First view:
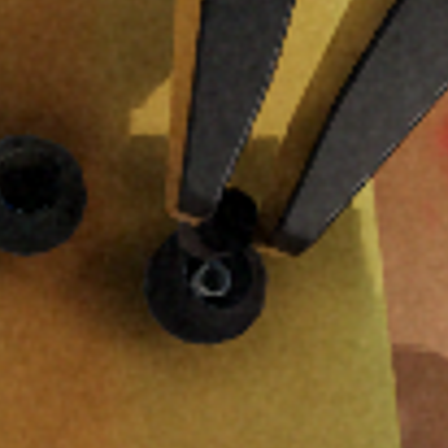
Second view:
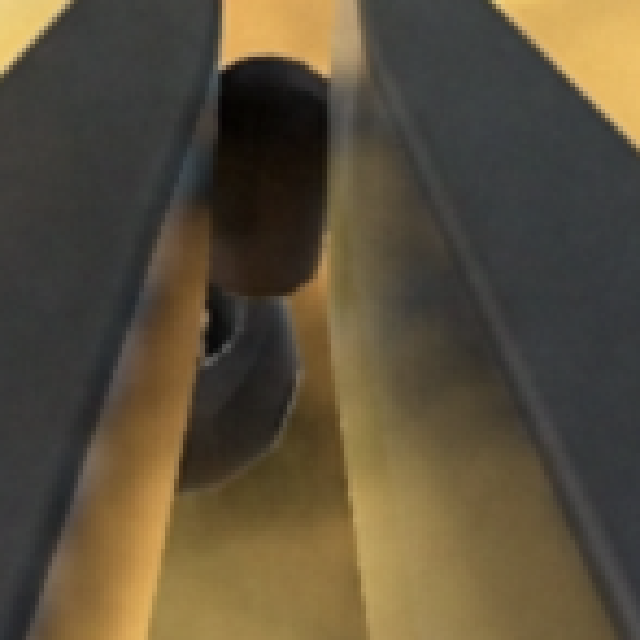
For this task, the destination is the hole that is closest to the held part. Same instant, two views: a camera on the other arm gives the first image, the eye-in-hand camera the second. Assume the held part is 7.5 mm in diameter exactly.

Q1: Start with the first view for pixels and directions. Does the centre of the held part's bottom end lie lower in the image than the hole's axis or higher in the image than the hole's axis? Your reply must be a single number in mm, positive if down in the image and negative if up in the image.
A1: -4

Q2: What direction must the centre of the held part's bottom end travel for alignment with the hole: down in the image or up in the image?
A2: Down

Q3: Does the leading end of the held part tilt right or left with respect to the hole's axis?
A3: Right

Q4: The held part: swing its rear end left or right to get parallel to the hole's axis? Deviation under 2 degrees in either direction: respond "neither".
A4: Right

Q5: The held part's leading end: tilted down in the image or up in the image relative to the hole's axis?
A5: Up

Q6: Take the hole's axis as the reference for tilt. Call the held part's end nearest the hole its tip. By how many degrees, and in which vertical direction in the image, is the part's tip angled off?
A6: 10° up

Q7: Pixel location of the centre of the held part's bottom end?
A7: (206, 230)

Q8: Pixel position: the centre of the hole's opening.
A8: (218, 274)

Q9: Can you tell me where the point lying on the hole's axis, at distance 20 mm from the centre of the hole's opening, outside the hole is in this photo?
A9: (266, 239)

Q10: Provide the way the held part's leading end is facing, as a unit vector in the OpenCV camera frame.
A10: [0.03, 0.00, 1.00]

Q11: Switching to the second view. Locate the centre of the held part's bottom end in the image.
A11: (257, 256)

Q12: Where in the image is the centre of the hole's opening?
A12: (170, 305)

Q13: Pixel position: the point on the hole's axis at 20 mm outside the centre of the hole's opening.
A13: (173, 115)

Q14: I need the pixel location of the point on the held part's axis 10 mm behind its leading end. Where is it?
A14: (268, 130)

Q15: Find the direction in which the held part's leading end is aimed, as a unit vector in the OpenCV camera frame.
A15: [-0.01, 0.76, 0.65]

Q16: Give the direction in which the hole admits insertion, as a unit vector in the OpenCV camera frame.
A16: [0.01, 0.63, 0.78]

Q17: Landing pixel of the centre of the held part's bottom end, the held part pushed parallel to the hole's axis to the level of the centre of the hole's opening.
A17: (249, 337)

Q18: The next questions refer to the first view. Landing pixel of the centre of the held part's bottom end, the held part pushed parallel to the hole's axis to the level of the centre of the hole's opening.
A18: (188, 247)
